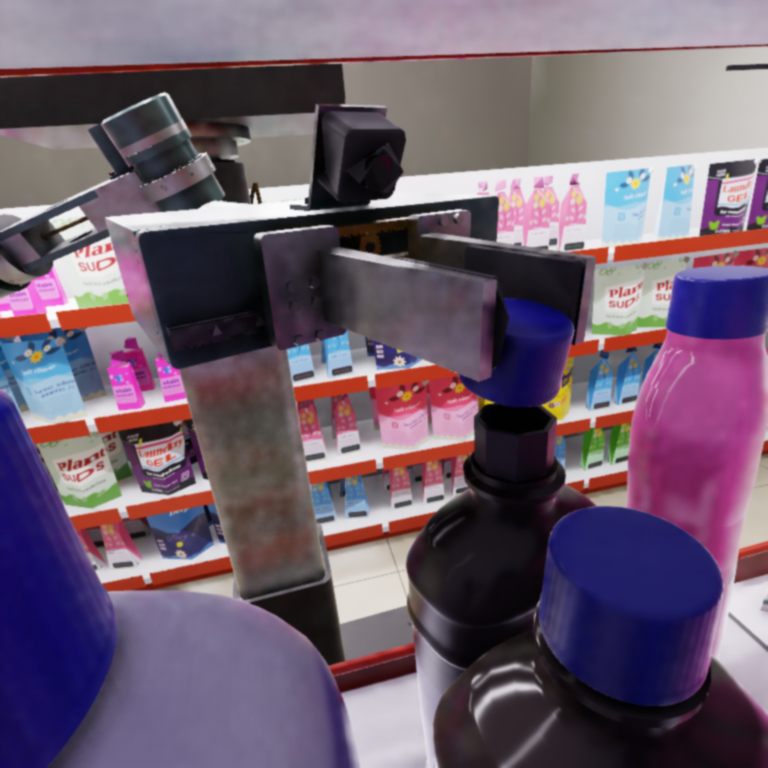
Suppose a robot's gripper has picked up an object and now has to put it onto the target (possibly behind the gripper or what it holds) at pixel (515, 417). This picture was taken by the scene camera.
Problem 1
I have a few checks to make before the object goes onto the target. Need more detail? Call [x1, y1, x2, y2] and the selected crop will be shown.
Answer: [420, 270, 600, 450]
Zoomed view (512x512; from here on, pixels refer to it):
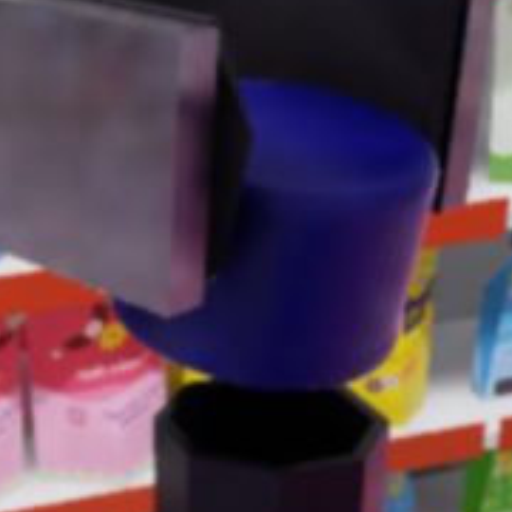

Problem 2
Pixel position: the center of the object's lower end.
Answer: [249, 307]

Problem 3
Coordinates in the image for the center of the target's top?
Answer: [270, 419]

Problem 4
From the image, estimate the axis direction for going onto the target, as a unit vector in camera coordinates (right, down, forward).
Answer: [0.08, 0.92, 0.38]

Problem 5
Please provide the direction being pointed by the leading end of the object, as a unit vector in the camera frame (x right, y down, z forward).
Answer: [-0.05, 0.83, 0.55]

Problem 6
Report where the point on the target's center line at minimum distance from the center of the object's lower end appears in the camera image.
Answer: [274, 314]

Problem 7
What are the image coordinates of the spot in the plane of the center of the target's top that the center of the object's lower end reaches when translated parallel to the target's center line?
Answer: [246, 410]

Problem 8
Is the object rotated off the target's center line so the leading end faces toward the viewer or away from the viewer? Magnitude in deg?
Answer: Away, 8 degrees

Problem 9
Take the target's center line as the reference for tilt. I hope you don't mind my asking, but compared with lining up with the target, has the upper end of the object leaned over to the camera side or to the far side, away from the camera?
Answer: Camera side

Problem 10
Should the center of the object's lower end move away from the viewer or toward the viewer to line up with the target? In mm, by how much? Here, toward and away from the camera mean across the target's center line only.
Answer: Toward, 1.7 mm
